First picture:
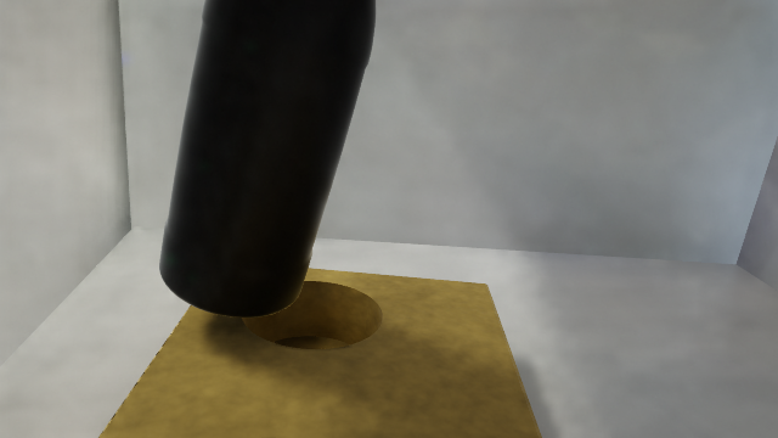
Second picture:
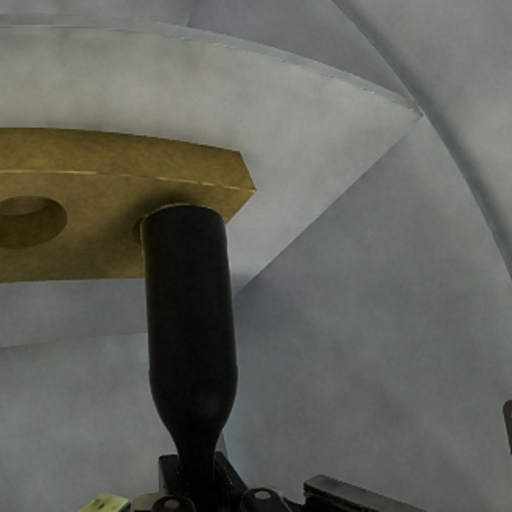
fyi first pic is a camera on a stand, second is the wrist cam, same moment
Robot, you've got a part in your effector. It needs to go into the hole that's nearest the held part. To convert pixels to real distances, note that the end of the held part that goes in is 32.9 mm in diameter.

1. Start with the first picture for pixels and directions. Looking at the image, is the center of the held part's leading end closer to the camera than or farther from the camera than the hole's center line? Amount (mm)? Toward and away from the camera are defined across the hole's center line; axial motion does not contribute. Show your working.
The first picture: leading end at [231, 280], hole at [313, 311]
The second picture: leading end at [181, 220], hole at [171, 227]
Let g be the gap along the axis, d the offset away from the first picture's camera, and s the offset to the right in the first picture
s ≈ -19.7 mm
In the first picture it looks 6.6 mm out along the axis: 0.87 g + 0.49 d + 0.04 s = 6.6
In the second picture it looks 4.7 mm across the axis (right is positive): 0.92 d - 0.39 s = 4.7
Solving: g = 10.3 mm, d = -3.2 mm
=> 3.2 mm closer

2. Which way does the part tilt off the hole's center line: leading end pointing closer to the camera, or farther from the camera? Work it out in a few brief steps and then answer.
If it were straight, the part would be seen about 64° from end-on
It's seen about 57° from end-on
Its tail end leans 64 - 57 = 7° closer to the camera, so its leading end points farther from the camera
=> Farther

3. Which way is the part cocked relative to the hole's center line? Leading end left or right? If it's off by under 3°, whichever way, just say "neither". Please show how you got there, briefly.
Leading end at [231, 280]
50 mm back along its center line: [279, 72]
If it were straight, that would be at [232, 60]
The difference has a component of 48.7 px right
At about 5.08 px/mm, that's 48.7 / 5.08 = 9.6 mm
Its tail end leans asin(9.6 / 50) = 11° that way, so its leading end points left
=> Left
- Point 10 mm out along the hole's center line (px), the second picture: [176, 246]
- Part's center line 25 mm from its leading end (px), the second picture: [187, 282]
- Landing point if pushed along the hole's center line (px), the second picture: [175, 199]
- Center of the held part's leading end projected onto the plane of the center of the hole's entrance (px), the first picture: [231, 318]

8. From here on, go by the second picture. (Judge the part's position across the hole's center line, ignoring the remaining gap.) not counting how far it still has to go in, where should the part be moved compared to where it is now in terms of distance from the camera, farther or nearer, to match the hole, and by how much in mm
farther, 19.3 mm

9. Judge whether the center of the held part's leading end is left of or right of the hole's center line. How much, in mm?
5.0 mm right

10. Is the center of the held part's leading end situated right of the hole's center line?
Yes
